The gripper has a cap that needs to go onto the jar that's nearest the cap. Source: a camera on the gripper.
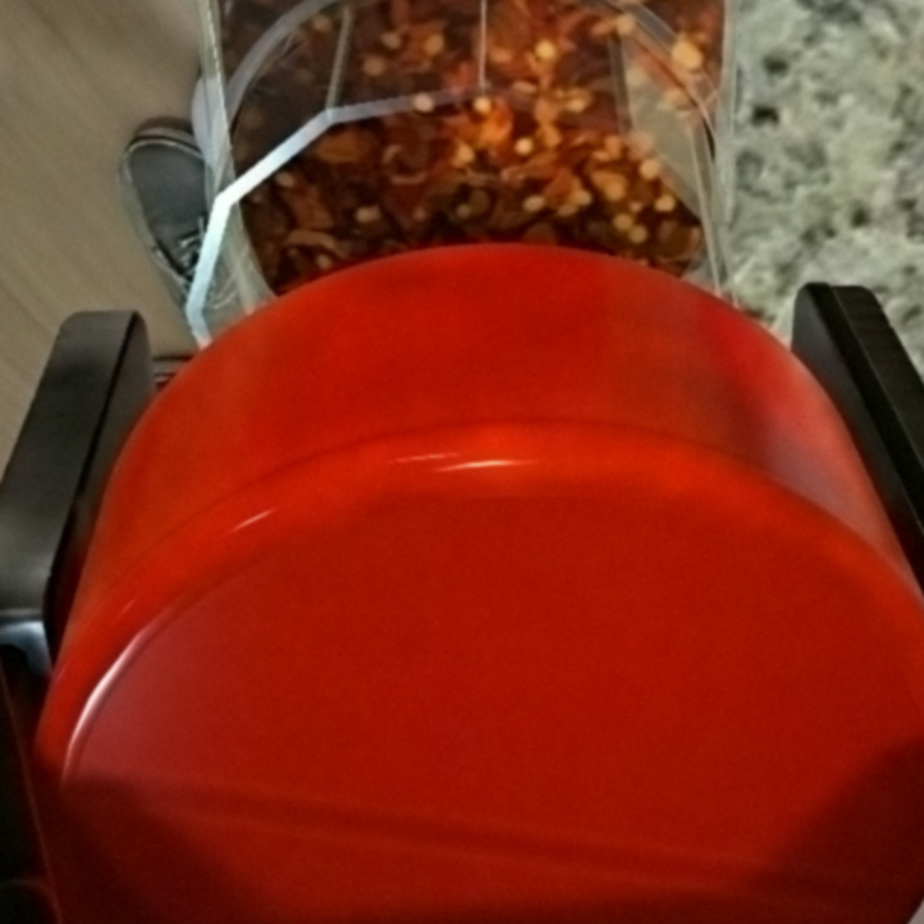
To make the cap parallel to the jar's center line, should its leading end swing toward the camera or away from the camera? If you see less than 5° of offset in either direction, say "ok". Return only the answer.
Toward
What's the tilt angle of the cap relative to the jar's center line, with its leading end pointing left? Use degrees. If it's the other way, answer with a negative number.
3
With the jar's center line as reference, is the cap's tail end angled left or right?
Right
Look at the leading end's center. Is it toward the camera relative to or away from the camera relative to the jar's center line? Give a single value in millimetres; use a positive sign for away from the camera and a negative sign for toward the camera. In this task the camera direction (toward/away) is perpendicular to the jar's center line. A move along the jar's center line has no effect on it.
-0.3
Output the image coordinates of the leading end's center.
(486, 585)
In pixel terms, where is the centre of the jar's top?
(464, 326)
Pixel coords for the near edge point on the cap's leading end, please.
(493, 240)
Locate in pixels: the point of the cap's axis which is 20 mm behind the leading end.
(503, 810)
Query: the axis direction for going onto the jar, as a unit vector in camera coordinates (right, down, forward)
[0.01, -0.56, 0.83]
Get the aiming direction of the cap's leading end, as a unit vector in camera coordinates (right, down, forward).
[-0.05, -0.44, 0.90]
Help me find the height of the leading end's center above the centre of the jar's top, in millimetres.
30.0 mm
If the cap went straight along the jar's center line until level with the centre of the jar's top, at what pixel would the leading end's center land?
(489, 324)
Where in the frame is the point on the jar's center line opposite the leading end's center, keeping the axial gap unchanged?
(455, 586)
